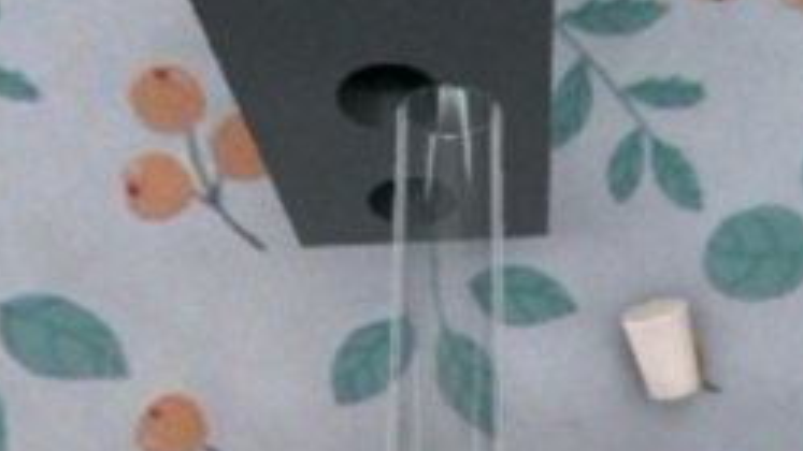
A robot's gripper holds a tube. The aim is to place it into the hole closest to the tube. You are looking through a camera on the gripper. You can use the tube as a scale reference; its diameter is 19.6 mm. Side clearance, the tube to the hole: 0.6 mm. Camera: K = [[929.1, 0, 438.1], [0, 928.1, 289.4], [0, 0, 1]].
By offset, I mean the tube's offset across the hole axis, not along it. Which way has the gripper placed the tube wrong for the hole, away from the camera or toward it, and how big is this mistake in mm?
Toward the camera, 2.1 mm.
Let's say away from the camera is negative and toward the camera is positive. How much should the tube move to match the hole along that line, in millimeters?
-2.1 mm
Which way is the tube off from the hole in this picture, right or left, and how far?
Right, 11.5 mm
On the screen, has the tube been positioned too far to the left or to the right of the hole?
It has been positioned too far to the right.
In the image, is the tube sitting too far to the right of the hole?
Yes
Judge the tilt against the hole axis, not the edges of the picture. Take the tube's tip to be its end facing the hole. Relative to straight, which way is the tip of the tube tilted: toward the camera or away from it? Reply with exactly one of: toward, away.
toward
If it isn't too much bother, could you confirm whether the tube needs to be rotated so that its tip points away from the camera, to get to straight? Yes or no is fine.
Yes
